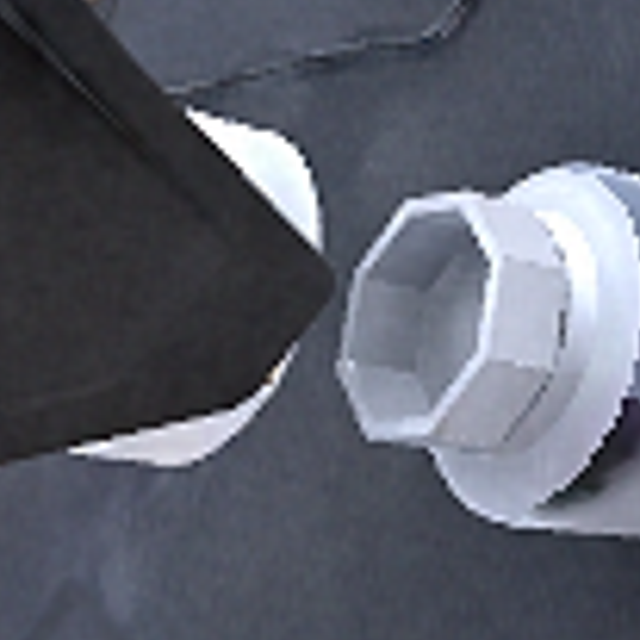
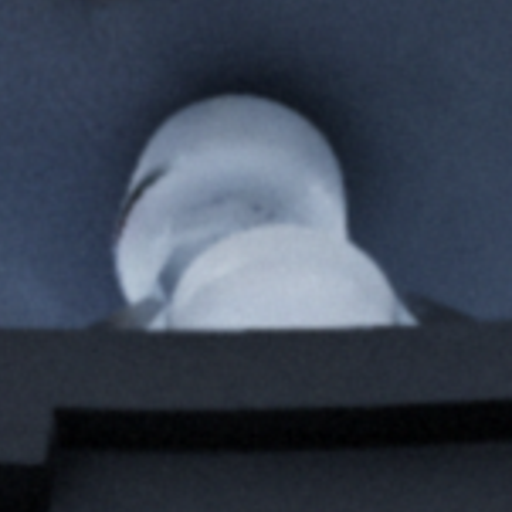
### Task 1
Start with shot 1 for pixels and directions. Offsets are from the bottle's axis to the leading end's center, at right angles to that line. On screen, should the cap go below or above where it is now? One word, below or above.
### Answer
above

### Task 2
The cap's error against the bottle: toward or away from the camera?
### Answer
Away

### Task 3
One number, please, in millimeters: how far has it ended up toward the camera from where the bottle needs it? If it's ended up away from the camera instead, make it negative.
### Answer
-7.7 mm

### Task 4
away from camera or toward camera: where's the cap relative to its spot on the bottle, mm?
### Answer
away from camera, 7.7 mm
